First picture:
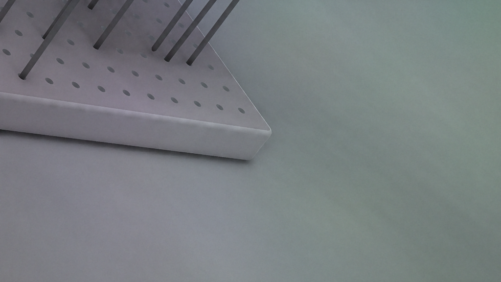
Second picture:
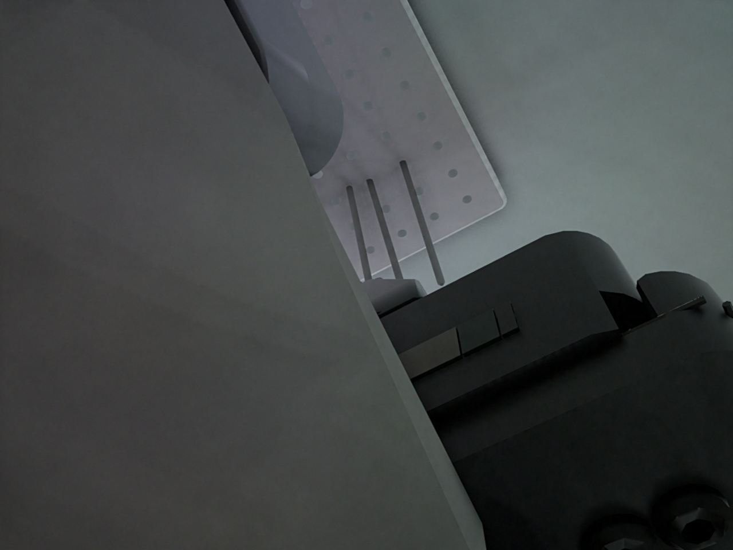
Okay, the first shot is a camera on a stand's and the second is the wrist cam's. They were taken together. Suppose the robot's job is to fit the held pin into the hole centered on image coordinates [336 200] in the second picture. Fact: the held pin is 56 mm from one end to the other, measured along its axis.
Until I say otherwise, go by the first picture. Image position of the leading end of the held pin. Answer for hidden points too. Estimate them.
[152, 50]
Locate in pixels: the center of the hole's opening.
[143, 55]
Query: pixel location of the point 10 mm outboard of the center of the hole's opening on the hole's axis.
[162, 30]
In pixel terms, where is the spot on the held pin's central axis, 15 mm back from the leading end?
[180, 12]
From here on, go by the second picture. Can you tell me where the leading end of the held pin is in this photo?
[349, 186]
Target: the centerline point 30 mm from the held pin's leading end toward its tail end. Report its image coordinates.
[364, 260]
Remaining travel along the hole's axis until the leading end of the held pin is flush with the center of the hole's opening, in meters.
0.0006 m
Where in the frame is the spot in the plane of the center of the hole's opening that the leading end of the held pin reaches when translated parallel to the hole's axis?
[348, 185]
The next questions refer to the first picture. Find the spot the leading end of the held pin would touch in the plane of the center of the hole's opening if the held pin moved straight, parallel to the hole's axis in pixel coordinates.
[151, 52]
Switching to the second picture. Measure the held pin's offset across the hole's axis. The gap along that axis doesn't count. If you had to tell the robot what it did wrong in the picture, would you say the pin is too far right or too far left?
I'd say it's too far right.
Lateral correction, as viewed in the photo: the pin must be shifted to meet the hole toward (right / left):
Left
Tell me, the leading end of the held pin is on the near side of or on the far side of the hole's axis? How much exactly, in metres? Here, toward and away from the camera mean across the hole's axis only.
Near side, 0.0039 m
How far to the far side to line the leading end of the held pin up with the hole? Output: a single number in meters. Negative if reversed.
0.0039
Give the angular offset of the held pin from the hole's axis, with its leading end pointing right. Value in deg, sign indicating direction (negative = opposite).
1
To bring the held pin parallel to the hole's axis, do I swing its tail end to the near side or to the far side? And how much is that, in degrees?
0°
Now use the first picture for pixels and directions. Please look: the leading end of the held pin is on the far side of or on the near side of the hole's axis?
Far side
